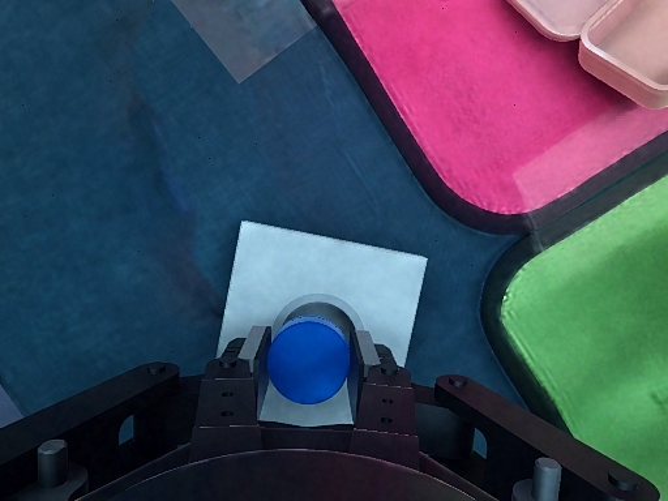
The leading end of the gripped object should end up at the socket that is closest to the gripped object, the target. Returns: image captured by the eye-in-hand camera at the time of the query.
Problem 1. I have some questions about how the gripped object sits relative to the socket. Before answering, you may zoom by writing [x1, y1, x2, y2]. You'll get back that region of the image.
[220, 250, 390, 420]
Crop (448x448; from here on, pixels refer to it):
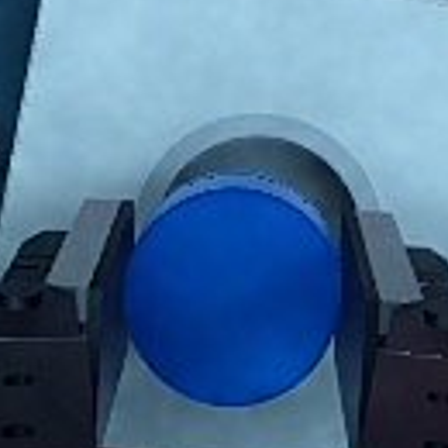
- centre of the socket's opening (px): x=258, y=238
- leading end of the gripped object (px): x=235, y=274
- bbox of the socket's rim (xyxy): [155, 135, 361, 339]
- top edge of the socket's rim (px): x=257, y=135
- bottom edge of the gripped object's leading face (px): x=235, y=379
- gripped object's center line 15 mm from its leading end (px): x=234, y=296
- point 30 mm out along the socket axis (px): x=255, y=293
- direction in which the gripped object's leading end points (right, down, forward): [-0.04, 0.02, 1.00]
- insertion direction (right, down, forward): [-0.02, -0.07, 1.00]

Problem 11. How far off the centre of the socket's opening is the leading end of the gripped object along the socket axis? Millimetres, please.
Hard to tell from nearly end-on: probably 17 to 40 mm. A side view would help.
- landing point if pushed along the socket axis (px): x=238, y=238
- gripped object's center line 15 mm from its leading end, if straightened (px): x=232, y=306

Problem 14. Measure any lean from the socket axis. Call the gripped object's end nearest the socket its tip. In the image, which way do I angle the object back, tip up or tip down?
Tip up

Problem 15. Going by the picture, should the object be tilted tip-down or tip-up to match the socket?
tip-up

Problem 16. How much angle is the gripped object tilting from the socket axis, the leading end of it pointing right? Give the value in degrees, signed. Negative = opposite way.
-1.0

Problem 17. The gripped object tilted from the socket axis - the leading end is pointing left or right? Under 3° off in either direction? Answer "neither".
neither
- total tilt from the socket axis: 5.2°
